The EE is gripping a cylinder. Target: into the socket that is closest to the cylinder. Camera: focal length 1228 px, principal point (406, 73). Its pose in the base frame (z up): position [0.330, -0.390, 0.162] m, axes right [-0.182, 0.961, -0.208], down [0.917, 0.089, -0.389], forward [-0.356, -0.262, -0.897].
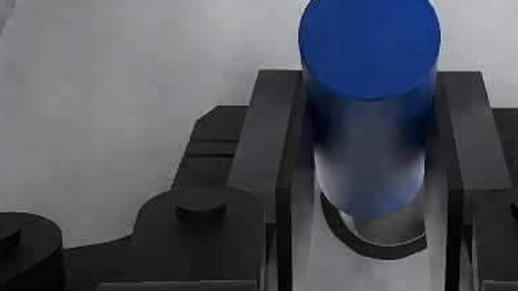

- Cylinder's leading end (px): (370, 168)
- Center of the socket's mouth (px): (392, 190)
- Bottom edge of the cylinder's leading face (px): (369, 220)
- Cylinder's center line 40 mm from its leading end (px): (369, 65)
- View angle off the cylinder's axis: 18°
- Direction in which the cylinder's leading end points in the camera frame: [-0.03, 0.38, 0.93]
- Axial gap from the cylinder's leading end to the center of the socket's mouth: 5.6 mm
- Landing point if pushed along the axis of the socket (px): (378, 179)
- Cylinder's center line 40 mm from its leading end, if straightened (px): (291, 61)
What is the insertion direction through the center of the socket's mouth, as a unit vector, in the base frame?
[0.00, 0.00, -1.00]
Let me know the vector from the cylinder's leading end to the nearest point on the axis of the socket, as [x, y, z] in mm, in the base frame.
[1.5, 2.4, 0.0]
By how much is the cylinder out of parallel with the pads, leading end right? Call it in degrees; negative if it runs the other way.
0
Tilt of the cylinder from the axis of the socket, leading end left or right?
Left
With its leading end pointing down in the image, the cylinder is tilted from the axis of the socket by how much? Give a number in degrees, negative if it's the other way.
-1
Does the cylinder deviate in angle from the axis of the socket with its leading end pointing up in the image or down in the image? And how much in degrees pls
Up, 1°
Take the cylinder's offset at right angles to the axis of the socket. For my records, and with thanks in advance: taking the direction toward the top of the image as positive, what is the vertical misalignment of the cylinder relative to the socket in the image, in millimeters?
+1.9 mm
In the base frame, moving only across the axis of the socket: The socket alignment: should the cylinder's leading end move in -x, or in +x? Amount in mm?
+x, 1.5 mm
